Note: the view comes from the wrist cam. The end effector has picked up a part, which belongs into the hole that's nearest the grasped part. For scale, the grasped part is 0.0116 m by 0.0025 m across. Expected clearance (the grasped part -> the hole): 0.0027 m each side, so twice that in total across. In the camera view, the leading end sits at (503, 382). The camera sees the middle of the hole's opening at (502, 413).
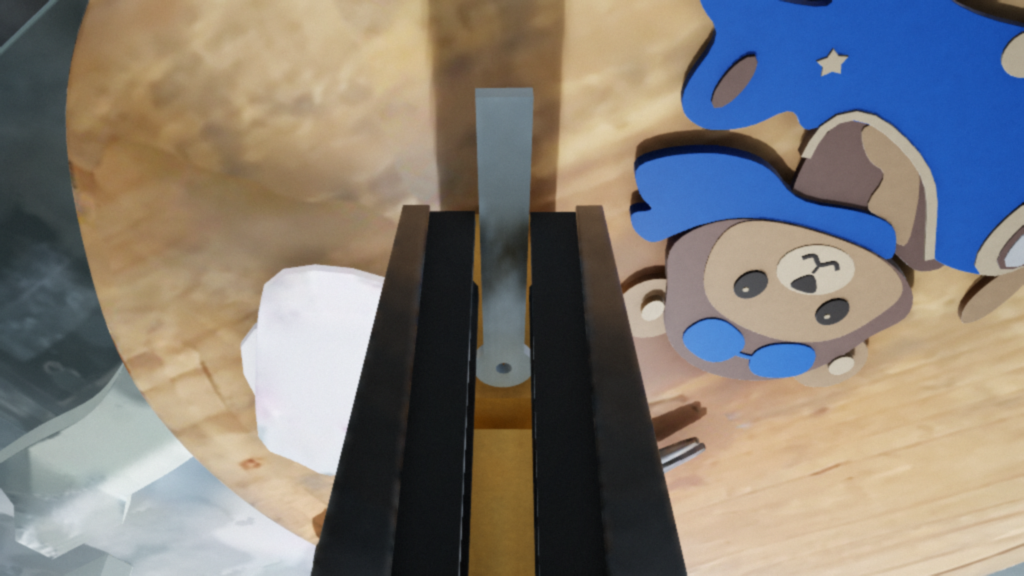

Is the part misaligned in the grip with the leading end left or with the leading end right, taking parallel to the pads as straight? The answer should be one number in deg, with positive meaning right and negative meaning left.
-1
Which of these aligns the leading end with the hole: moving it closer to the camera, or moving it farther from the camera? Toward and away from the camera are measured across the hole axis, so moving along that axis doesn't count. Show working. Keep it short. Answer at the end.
Leading end at (503, 382), hole at (502, 413)
Gap along the axis ≈ 7.3 mm
Pushed straight in, it lands at (503, 405)
Its miss has a component of 7.7 px farther from the camera
Scale that way ≈ 3.85 px/mm
Offset = 7.7 / 3.85 = 2.0 mm
Answer: closer
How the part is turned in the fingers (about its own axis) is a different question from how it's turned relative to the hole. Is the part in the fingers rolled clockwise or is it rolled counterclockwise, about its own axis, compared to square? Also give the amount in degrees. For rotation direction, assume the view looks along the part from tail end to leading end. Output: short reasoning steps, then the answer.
Across its leading end, its midline runs from (484, 382) to (523, 381)
Square in the fingers, that would run from (484, 382) to (523, 382)
So it's rolled about 2° counterclockwise
Answer: counterclockwise, 2 degrees
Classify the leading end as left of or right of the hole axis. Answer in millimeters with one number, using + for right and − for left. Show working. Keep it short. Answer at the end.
Leading end at (503, 382), hole at (502, 413)
Gap along the axis ≈ 7.3 mm
Pushed straight in, it lands at (503, 405)
Its miss has a component of 1.4 px right
Scale that way ≈ 4.9 px/mm
Offset = 1.4 / 4.9 = 0.3 mm
Answer: 0.3
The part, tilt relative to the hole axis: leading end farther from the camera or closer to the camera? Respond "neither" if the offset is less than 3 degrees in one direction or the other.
neither
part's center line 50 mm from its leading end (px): (504, 181)
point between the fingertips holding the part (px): (503, 263)
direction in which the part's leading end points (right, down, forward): [-0.01, 0.71, 0.70]
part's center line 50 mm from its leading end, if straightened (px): (504, 176)
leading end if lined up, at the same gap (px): (502, 390)
